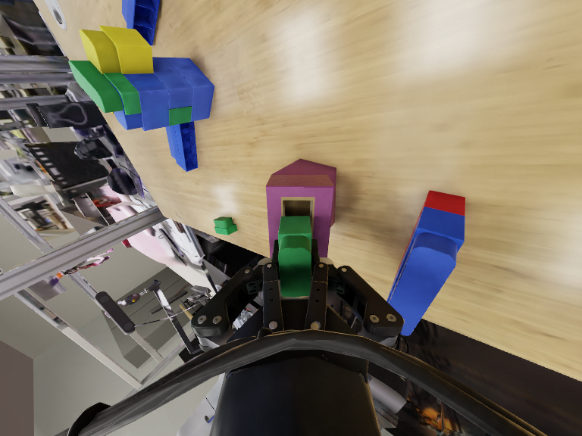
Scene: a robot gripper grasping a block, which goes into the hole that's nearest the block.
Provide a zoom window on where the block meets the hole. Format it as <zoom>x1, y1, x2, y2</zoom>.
<zoom>230, 150, 360, 280</zoom>
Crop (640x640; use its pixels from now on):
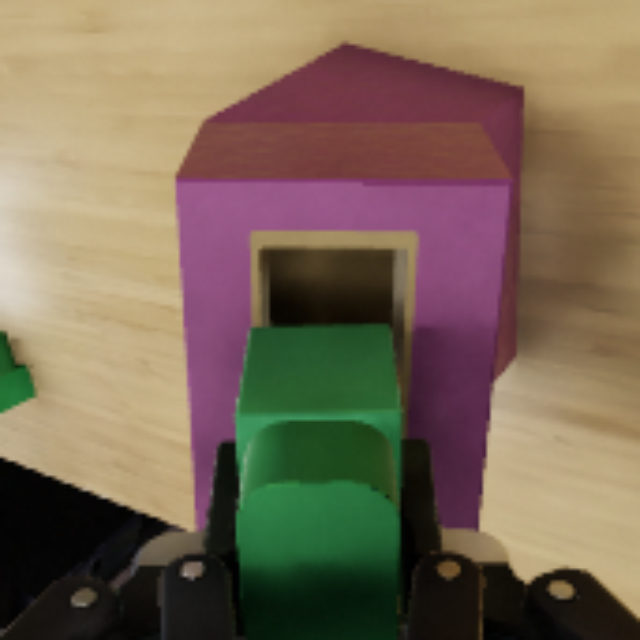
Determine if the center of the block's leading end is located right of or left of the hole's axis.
left
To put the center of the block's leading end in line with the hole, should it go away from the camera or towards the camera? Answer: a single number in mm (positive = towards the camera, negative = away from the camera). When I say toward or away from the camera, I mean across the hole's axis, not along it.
16.8
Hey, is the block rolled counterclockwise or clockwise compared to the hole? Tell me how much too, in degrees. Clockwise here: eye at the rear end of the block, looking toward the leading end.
2° counterclockwise
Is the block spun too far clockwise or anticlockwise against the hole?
anticlockwise
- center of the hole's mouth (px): (331, 377)
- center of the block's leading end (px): (322, 445)
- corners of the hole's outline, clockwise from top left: (259, 247), (408, 248), (395, 492), (264, 490)
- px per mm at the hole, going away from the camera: 3.8
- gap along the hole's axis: 2.9 mm
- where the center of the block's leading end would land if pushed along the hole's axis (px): (322, 438)
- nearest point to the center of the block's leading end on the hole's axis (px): (331, 383)
